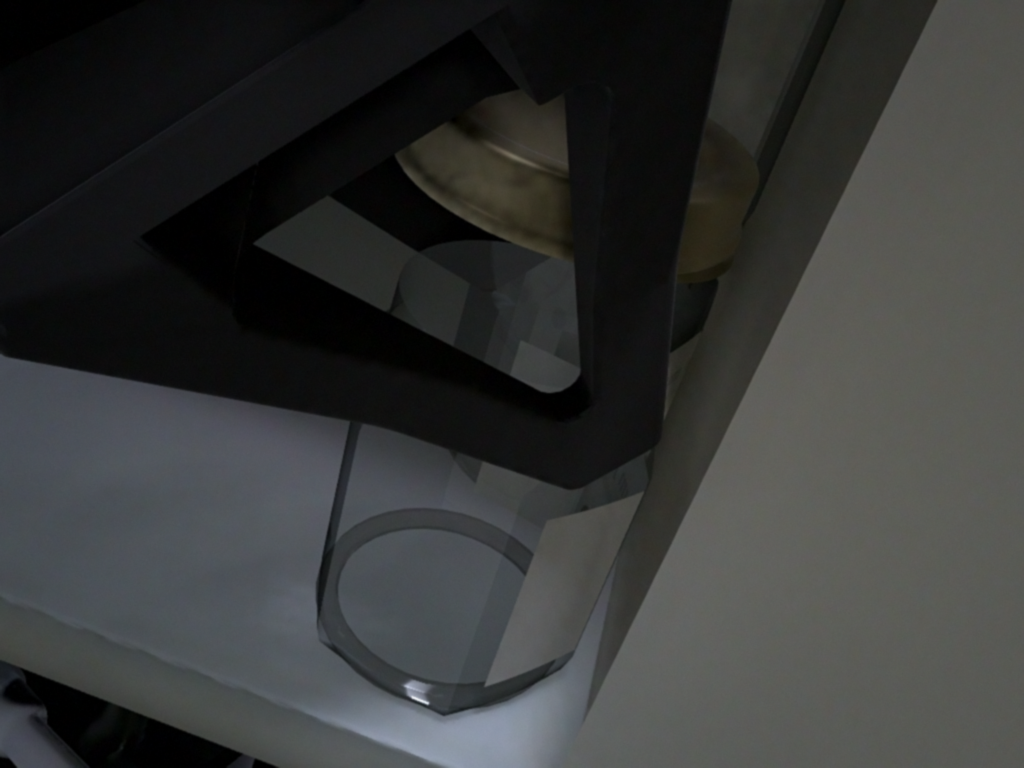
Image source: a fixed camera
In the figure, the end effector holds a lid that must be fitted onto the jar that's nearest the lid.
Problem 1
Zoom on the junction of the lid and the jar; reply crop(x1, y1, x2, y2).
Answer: crop(270, 0, 870, 600)
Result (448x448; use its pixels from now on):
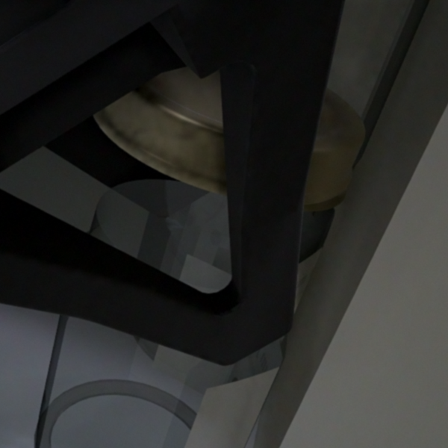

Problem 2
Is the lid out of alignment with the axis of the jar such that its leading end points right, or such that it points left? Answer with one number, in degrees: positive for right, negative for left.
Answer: -1

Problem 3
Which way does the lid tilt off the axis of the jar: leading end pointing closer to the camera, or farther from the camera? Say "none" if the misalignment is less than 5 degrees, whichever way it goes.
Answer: none

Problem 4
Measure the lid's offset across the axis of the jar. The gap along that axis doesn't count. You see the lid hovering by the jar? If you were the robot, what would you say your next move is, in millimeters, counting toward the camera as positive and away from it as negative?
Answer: -3.2 mm

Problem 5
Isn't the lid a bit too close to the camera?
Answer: Yes

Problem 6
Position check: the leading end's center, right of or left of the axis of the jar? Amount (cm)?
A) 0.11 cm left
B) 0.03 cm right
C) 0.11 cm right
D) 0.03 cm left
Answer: A
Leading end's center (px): [222, 135]
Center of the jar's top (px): [198, 229]
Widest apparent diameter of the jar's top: 208 px
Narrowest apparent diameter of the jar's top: 99 px
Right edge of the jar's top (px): [297, 260]
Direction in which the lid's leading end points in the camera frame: [-0.26, 0.79, 0.55]
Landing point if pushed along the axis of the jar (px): [190, 235]
